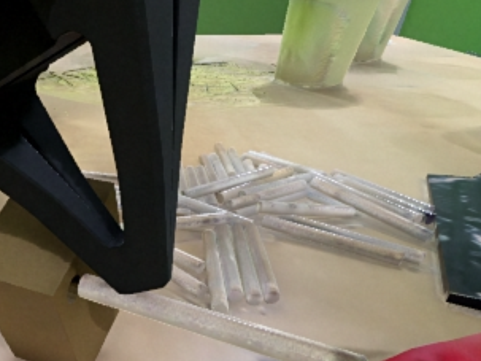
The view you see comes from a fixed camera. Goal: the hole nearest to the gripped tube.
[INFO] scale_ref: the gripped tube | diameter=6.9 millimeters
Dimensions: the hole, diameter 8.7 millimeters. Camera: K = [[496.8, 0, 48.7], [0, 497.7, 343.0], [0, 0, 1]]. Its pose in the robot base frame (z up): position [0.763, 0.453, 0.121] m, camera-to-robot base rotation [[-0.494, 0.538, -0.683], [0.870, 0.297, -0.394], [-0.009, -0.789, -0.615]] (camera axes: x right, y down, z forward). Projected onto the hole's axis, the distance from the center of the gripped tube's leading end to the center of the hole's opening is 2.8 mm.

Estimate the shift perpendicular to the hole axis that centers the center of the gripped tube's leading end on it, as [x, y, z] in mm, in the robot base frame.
[-0.5, 0.0, -2.6]
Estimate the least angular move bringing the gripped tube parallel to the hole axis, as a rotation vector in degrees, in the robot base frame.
[1, 0, 0]
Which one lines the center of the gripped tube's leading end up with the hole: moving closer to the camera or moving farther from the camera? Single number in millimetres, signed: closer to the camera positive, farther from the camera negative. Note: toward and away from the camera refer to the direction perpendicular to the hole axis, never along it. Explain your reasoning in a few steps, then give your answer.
Leading end at x=82, y=284, hole at x=74, y=289
Gap along the axis ≈ 2.8 mm
Pushed straight in, it lands at x=73, y=282
Its miss has a component of 2.5 px closer to the camera
Scale that way ≈ 1.32 px/mm
Offset = 2.5 / 1.32 = 1.9 mm
So: -1.9
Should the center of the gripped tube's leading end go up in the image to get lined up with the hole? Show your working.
Leading end at x=82, y=284, hole at x=74, y=289
Gap along the axis ≈ 2.8 mm
Pushed straight in, it lands at x=73, y=282
Its miss has a component of 6.3 px up in the image
Scale that way ≈ 3.49 px/mm
Offset = 6.3 / 3.49 = 1.8 mm
So: no
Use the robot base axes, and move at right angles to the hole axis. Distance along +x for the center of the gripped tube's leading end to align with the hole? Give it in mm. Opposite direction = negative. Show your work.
Move down in the image ≈ 1.8 mm, along [0.56, 0.00, -0.83]
Move farther from the camera ≈ 1.9 mm, along [-0.83, 0.00, -0.56]
x: 1.8 × 0.56 + 1.9 × -0.83 = -0.6 mm
So: -0.6
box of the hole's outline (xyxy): [67, 274, 80, 303]
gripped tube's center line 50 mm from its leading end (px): x=263, y=340
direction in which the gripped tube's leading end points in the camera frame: [-0.87, -0.32, 0.38]
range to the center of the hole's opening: 14.6 cm
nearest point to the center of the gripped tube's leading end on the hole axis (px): x=82, y=291
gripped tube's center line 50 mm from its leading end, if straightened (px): x=264, y=336
